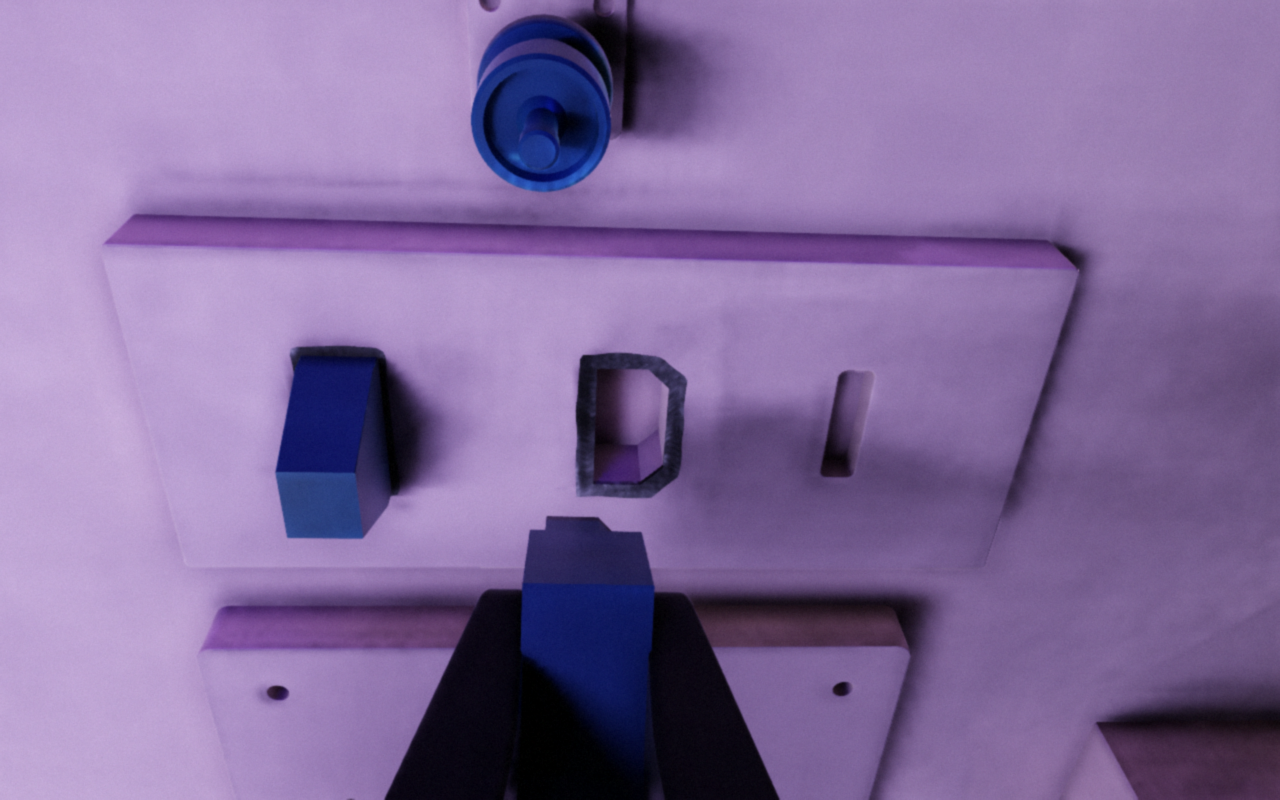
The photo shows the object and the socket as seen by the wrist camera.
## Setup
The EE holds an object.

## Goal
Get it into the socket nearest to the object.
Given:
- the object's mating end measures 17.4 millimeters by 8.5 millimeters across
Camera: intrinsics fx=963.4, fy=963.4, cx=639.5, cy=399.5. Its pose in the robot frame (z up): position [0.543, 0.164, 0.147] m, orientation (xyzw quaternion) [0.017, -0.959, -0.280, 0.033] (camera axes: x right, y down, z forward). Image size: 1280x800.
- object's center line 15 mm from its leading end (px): [583, 646]
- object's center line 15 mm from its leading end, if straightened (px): [582, 695]
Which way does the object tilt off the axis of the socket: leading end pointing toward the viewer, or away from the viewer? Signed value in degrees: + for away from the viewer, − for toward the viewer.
23
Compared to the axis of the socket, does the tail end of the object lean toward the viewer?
yes
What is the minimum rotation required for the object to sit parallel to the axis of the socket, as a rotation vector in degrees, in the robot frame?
[-23, 0, 0]
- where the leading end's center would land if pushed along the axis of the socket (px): [581, 464]
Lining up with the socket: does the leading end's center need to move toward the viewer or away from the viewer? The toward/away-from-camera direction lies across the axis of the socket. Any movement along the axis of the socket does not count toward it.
toward
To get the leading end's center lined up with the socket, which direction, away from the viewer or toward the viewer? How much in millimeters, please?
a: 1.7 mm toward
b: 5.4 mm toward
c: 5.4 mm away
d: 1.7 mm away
b
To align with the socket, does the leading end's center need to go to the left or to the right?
right
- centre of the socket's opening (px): [630, 429]
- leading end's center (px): [581, 590]
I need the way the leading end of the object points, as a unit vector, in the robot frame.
[0.00, 0.39, -0.92]
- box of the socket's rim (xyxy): [593, 368, 668, 485]
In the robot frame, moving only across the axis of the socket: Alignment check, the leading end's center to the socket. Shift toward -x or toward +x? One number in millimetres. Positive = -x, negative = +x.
6.4
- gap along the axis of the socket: 24.2 mm
